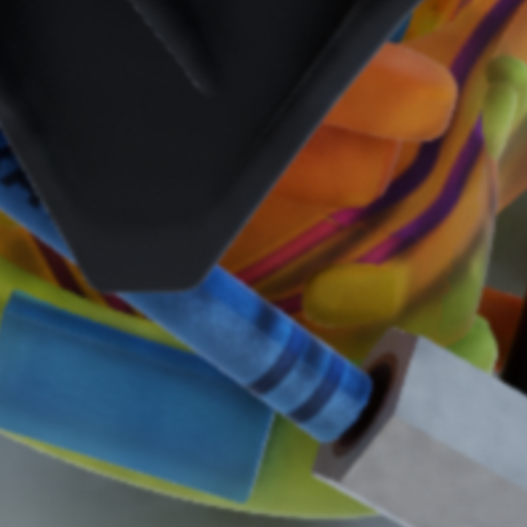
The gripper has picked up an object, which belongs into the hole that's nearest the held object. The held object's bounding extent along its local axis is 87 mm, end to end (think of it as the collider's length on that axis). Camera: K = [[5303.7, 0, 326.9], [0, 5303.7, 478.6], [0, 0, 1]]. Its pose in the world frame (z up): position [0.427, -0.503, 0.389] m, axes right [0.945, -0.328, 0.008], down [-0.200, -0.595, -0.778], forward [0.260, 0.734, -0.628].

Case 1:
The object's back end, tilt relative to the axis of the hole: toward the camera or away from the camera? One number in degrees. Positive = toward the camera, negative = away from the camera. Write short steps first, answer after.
If it were straight, the object would be seen about 72° from end-on
It's seen about 68° from end-on
Its back end leans 72 - 68 = 4° toward the camera, so its leading end points away from the camera
=> 4
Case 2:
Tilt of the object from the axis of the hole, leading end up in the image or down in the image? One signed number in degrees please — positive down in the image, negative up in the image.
6
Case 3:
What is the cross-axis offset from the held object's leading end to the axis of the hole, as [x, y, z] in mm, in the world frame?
[0.9, 0.9, 0.8]
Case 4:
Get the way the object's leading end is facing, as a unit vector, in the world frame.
[0.70, -0.29, -0.66]
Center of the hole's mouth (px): (364, 404)
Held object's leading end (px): (346, 410)
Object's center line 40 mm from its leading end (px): (55, 198)
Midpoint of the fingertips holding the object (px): (167, 250)
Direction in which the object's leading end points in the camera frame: [0.75, 0.54, 0.38]
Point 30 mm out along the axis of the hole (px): (126, 269)
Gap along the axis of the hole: 1.6 mm
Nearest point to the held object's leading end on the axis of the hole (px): (352, 397)
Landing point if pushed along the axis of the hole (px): (358, 417)
